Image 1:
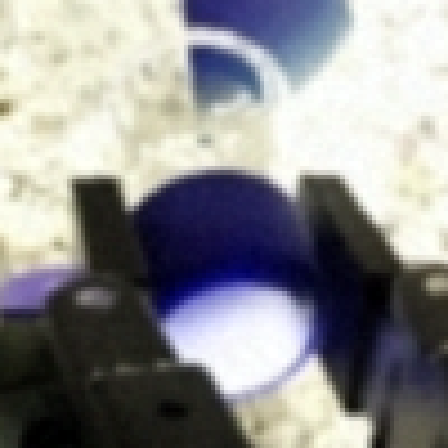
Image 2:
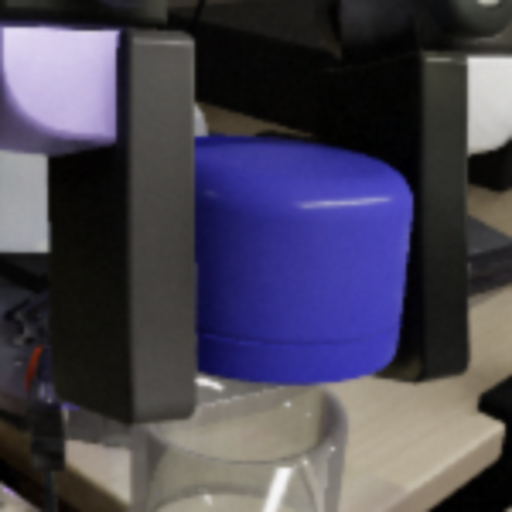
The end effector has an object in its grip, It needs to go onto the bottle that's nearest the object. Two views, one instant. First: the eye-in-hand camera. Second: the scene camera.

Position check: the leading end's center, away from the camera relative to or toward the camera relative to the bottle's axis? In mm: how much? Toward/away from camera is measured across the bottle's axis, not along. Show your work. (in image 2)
Image 2: leading end at [260, 334], bottle at [240, 410]
Image 1: leading end at [210, 248], bottle at [203, 190]
Let g be the gap along the axis, d the offset away from image 2's camera, and s the offset to the right in image 2
s ≈ 1.6 mm
In image 2 it looks 8.5 mm out along the axis: 0.87 g + 0.5 d = 8.5
In image 1 it looks 8.8 mm out along the axis: 0.67 g - 0.55 d + 0.49 s = 8.8
Solving: g = 10.7 mm, d = -1.6 mm
Final answer: Toward, 1.6 mm
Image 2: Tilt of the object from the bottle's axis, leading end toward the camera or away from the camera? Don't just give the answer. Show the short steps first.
Leading end at [260, 334]
10 mm back along its center line: [270, 246]
If it were straight, that would be at [268, 249]
The difference has a component of 4.1 px away from the camera
At about 3.43 px/mm, that's 4.1 / 3.43 = 1.2 mm
Its tail end leans asin(1.2 / 10) = 7° that way, so its leading end points toward the camera
Final answer: Toward
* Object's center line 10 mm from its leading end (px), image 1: [220, 293]
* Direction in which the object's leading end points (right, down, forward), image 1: [-0.04, -0.59, 0.80]
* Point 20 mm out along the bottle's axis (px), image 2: [253, 248]
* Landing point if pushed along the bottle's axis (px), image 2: [253, 418]
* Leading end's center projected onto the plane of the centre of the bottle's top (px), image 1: [205, 200]
